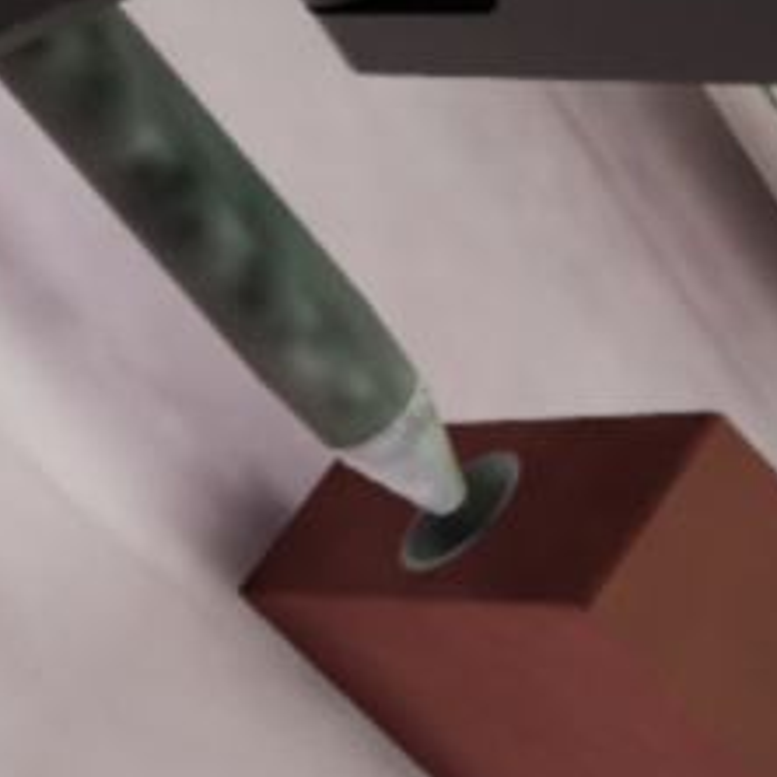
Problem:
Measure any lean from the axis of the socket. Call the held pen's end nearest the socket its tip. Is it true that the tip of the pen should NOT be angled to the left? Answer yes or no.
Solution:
yes

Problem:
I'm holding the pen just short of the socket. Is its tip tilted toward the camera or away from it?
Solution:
Away from the camera.

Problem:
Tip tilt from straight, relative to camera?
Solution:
2.0° away from the camera.

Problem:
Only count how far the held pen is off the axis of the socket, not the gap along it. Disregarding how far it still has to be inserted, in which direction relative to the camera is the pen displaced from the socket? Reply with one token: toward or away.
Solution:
toward

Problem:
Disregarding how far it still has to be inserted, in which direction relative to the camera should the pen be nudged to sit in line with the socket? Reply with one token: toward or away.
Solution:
away
